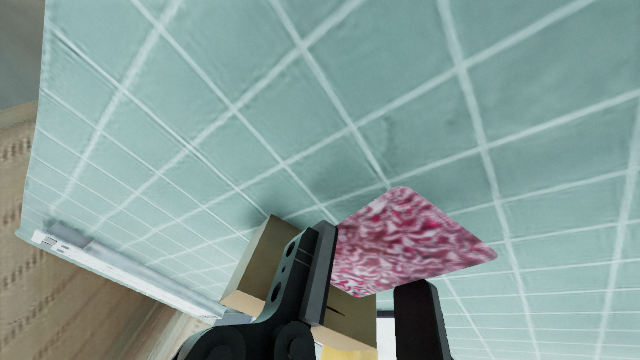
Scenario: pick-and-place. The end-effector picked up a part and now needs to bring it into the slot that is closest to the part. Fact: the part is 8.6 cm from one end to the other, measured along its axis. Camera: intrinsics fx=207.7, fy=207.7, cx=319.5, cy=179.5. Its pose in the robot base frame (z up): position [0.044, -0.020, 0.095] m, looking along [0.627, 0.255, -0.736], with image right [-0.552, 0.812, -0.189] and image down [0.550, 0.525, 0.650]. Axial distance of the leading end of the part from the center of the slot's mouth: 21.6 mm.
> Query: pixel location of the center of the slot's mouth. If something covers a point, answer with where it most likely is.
(311, 299)
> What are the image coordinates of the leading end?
(322, 280)
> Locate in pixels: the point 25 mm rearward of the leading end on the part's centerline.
(347, 269)
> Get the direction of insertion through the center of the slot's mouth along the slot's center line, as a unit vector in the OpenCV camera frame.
[-0.55, 0.55, 0.63]
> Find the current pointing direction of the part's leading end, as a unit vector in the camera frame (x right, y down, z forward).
[-0.56, 0.54, 0.63]
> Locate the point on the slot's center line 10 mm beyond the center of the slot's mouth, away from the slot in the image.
(319, 296)
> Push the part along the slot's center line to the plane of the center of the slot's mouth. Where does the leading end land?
(304, 287)
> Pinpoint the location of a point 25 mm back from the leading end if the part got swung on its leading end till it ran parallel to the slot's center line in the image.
(347, 268)
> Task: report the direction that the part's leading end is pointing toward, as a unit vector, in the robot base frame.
[1.00, -0.01, 0.00]
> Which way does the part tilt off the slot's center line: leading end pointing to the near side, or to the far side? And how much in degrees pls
0°
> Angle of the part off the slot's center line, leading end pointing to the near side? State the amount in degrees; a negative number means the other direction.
0
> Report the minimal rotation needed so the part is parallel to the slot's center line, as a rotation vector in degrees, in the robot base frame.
[0, 0, 1]
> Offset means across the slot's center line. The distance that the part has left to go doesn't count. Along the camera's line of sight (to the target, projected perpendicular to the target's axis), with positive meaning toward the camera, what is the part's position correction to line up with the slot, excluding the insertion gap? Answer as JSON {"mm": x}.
{"mm": -2.8}
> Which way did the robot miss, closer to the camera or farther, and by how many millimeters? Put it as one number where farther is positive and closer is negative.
-2.8 mm
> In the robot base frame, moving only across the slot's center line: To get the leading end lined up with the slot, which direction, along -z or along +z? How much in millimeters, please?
5.0 mm +z
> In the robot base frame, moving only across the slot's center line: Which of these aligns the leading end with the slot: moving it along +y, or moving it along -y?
+y
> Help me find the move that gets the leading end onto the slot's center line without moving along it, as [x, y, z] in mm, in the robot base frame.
[0.0, 7.2, 5.0]
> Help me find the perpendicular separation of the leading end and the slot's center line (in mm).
8.8
